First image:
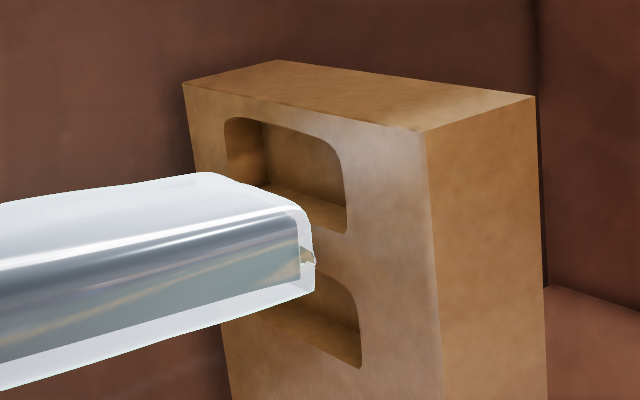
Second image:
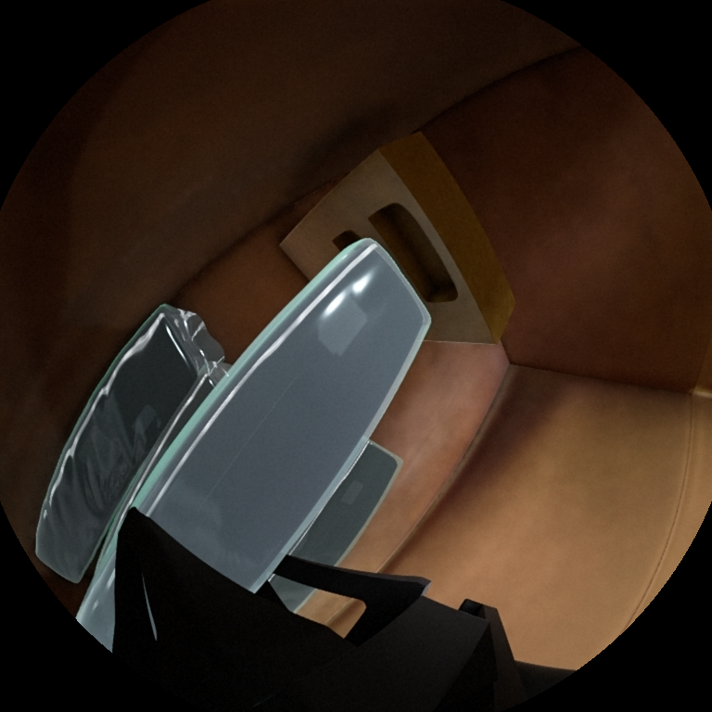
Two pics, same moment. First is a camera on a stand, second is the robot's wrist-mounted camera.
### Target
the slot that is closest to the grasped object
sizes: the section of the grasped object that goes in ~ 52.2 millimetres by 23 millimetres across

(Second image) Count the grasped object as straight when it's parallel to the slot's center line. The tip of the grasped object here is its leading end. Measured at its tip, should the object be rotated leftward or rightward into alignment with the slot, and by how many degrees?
Rightward, 3°
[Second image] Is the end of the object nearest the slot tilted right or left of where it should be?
left
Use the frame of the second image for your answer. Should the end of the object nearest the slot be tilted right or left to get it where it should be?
right
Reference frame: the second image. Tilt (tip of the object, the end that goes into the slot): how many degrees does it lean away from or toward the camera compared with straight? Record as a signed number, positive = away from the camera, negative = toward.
3°
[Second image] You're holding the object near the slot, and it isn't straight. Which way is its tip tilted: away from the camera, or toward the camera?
away
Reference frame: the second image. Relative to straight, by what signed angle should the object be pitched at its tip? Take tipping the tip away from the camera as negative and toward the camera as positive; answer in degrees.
+3°
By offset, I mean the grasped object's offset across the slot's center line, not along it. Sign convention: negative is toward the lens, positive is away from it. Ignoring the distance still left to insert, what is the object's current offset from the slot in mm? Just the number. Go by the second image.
11
